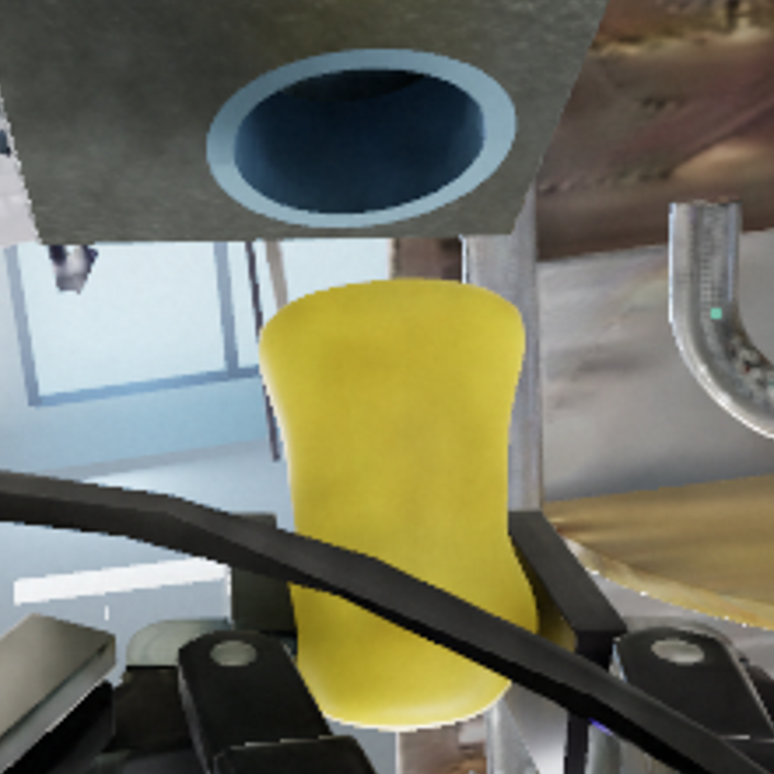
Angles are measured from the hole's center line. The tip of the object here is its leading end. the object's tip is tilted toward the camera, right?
yes
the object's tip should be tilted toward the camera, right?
no
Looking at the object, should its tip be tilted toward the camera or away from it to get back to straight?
away
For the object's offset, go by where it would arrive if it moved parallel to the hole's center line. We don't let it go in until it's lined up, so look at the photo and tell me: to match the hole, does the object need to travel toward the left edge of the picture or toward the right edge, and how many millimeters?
Toward the left edge, 2.7 mm
